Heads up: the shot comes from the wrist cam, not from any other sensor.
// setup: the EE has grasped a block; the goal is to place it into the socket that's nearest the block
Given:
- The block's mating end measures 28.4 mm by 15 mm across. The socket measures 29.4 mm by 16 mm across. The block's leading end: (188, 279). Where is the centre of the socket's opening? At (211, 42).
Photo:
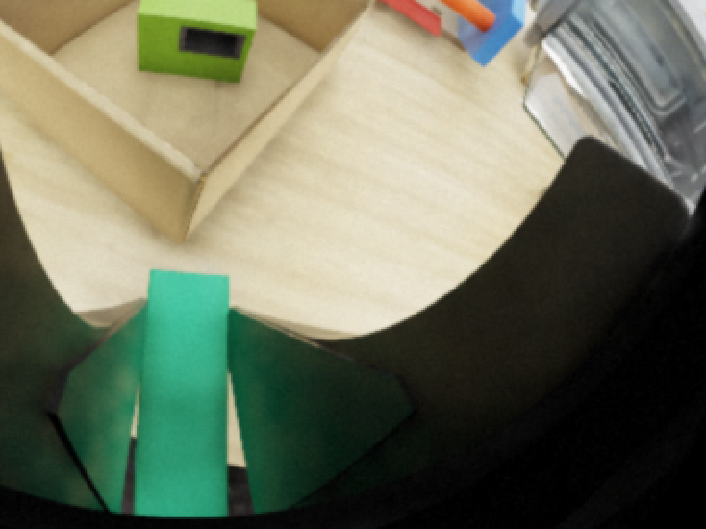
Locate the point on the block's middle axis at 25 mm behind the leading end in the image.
(185, 345)
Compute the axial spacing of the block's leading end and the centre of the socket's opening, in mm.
124
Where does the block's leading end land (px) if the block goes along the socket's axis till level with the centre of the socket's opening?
(210, 42)
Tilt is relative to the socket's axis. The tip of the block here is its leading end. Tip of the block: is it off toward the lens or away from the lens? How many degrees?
Away from the lens, 10°
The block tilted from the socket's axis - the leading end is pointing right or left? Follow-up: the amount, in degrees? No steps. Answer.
0°
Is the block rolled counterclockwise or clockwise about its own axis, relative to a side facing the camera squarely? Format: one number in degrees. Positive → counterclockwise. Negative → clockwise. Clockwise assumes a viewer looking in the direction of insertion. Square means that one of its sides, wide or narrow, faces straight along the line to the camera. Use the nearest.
-2
